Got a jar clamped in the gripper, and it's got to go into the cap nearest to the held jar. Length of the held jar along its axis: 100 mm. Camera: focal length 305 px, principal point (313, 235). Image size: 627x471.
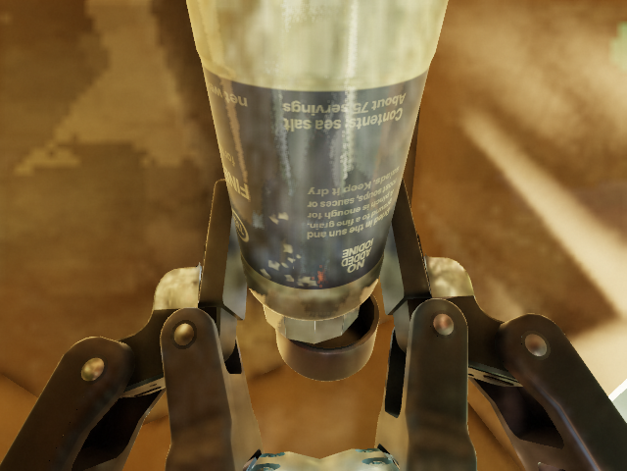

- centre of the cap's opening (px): (326, 306)
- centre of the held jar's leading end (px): (311, 297)
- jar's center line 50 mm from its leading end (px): (312, 190)
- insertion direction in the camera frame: [-0.01, 0.81, 0.58]
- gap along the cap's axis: 9.6 mm
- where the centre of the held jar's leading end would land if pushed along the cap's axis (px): (311, 313)
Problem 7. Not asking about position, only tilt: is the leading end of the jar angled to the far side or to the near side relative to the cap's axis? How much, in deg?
far side, 8°
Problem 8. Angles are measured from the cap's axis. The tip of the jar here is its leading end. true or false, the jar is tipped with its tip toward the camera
false
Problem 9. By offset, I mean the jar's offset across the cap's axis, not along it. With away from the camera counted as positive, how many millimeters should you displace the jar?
4.0 mm
